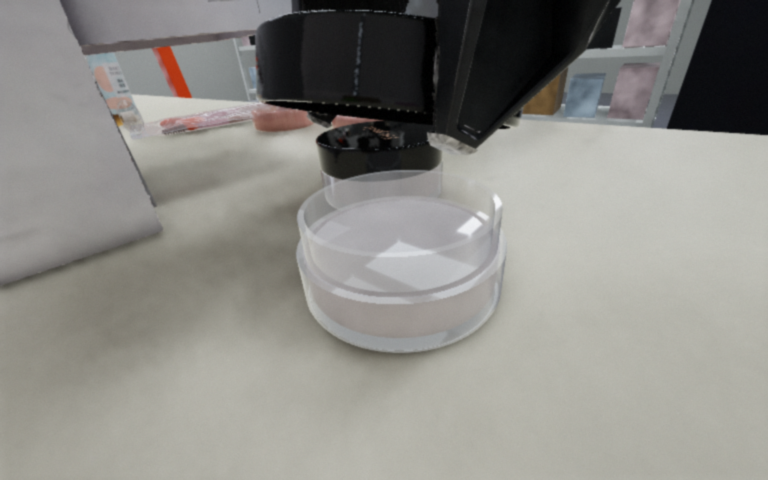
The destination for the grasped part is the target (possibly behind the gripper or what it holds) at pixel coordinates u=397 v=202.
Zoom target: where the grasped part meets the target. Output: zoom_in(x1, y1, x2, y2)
zoom_in(170, 0, 550, 380)
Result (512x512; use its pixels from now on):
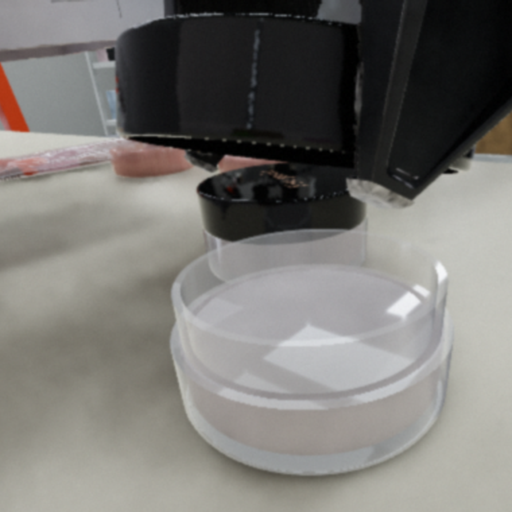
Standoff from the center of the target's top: 19.8 mm
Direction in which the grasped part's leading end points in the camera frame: [-0.10, 0.95, 0.31]
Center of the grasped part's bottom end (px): [294, 157]
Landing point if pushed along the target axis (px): [301, 273]
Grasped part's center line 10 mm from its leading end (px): [301, 86]
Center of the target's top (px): [307, 272]
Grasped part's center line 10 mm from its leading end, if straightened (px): [290, 85]

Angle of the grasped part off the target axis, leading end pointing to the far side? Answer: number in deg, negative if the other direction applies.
-12
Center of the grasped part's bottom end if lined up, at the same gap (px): [301, 156]
